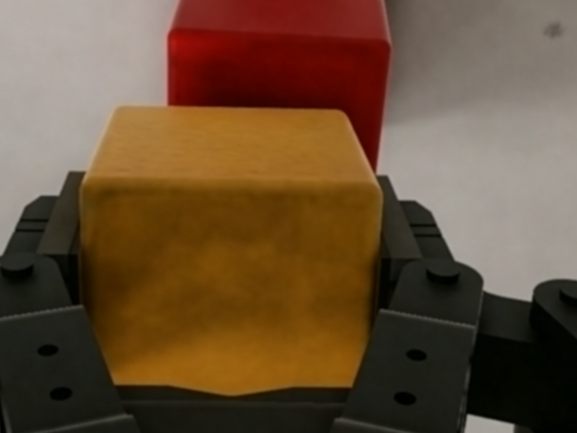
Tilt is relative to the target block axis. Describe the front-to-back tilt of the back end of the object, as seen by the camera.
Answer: Leaning toward the camera
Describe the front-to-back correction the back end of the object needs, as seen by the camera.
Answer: Leaning away from the camera
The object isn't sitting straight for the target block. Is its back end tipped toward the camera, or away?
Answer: Toward
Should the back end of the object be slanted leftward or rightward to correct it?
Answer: It should be slanted leftward.
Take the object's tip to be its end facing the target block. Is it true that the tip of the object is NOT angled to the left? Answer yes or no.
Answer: no
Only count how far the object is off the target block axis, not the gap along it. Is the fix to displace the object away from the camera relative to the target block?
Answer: No
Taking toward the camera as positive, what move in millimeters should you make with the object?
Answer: 9 mm
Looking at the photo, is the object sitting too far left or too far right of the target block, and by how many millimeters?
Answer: Too far left, 8 mm
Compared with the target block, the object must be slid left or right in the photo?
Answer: Right
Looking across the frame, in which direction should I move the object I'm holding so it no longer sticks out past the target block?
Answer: To the right.
